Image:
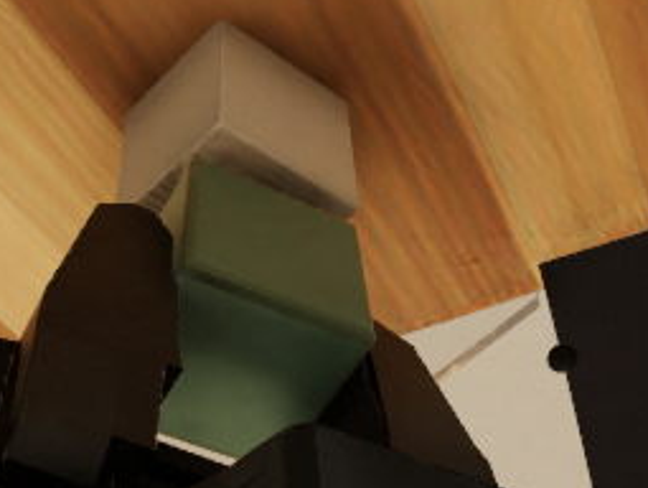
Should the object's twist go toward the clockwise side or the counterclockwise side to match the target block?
clockwise
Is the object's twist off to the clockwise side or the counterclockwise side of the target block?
counterclockwise
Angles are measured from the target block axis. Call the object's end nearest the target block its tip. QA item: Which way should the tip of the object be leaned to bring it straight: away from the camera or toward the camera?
The tip should be leaned 14° toward the camera.
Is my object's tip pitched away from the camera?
Yes.
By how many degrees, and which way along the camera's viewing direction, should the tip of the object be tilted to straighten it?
14° toward the camera
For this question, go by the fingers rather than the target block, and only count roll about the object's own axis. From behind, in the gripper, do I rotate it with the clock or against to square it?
with
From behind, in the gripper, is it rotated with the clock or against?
against
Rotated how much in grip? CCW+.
+2°
